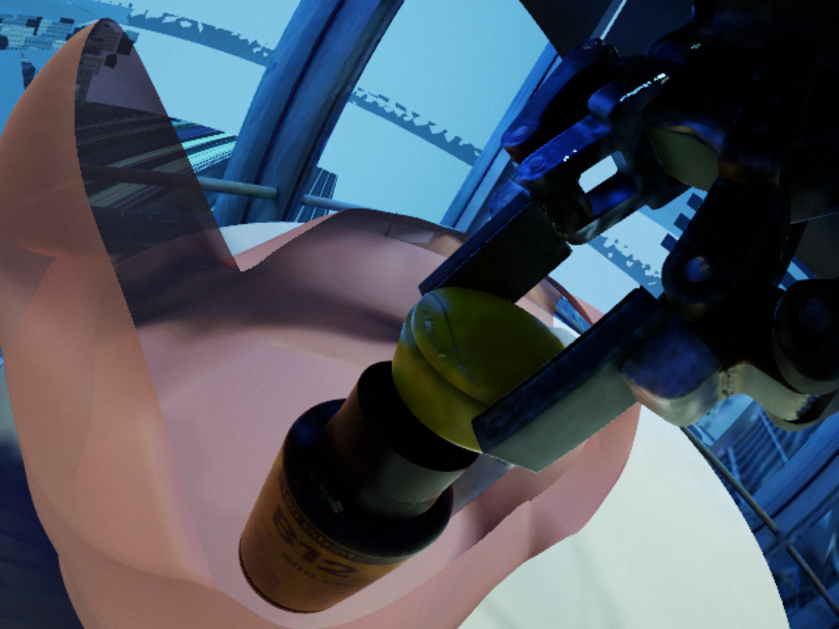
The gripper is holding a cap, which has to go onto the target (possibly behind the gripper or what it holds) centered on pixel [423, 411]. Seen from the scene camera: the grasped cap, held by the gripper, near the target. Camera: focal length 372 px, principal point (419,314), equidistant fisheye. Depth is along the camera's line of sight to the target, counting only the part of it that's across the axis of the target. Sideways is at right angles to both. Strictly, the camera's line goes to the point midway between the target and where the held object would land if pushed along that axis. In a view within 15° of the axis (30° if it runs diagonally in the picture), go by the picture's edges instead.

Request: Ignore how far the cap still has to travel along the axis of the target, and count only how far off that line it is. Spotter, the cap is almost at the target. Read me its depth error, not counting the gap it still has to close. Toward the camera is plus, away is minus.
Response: -10 mm

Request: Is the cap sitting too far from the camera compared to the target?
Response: Yes

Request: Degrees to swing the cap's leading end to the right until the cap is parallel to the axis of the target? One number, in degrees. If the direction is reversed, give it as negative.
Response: -8

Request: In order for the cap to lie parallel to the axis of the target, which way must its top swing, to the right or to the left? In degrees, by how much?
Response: 8° right

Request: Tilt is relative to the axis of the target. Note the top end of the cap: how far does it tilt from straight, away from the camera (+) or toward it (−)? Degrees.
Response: -9°

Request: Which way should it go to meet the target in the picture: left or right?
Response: Left

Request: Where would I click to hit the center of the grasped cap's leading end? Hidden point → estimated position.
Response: (474,384)

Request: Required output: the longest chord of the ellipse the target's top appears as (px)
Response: 143

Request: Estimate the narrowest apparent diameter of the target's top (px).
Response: 86

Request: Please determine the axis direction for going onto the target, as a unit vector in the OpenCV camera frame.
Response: [-0.50, 0.76, 0.41]

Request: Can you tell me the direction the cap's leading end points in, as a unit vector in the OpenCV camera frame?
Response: [-0.32, 0.80, 0.51]

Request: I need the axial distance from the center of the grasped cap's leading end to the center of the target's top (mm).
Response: 8

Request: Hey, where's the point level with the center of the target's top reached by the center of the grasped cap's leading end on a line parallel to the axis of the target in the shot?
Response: (456,405)
